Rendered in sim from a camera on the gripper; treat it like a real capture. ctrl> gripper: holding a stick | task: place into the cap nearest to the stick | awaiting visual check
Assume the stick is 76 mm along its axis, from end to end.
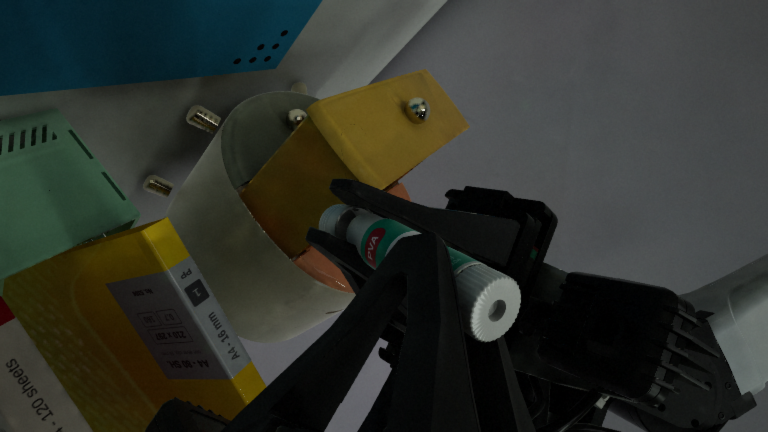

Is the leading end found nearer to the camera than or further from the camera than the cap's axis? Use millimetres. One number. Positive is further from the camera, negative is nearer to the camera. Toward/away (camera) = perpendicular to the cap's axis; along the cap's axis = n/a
1.6
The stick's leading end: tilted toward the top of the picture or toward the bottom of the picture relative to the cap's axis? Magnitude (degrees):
Up, 11°
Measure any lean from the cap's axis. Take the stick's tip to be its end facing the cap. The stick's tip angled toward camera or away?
toward
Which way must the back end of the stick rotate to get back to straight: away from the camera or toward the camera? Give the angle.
Toward the camera, 7°
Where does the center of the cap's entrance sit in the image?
(356, 229)
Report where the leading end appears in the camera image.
(362, 231)
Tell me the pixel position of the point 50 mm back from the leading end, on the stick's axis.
(438, 276)
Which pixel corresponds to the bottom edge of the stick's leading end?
(357, 250)
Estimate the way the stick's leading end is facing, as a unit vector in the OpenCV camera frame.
[-0.51, -0.25, 0.82]
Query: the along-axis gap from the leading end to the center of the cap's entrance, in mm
2.7 mm
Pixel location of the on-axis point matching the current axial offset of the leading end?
(359, 230)
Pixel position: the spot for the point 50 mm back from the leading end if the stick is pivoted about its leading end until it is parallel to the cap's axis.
(429, 244)
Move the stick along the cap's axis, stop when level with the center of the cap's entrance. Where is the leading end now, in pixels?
(360, 231)
